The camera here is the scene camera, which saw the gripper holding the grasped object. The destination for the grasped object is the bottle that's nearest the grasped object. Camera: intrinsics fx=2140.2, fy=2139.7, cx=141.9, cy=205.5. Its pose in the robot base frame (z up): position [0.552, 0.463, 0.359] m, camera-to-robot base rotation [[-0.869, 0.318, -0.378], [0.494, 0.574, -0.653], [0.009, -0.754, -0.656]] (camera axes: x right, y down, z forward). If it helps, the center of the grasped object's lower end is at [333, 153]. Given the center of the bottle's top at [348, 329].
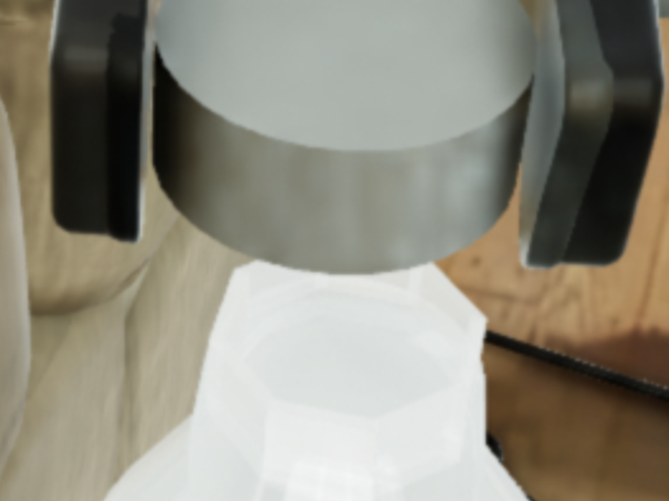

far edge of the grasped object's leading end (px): [344, 47]
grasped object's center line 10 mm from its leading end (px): [343, 53]
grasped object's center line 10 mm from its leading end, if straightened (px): [342, 54]
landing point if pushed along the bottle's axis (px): [317, 338]

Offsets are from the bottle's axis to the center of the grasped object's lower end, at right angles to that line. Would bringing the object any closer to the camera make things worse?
Yes

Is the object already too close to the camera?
Yes

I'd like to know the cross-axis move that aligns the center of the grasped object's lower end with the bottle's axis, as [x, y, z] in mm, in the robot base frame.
[-3.0, 0.4, 0.0]

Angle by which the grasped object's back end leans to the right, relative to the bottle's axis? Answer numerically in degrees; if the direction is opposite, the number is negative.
0.5

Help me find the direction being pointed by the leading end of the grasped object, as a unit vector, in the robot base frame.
[0.02, 0.01, -1.00]

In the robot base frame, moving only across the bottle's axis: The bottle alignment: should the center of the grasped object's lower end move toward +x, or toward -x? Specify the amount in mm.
-x, 3.0 mm

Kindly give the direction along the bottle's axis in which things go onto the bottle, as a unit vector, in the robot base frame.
[0.00, 0.00, -1.00]
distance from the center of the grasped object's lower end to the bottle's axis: 3.0 mm
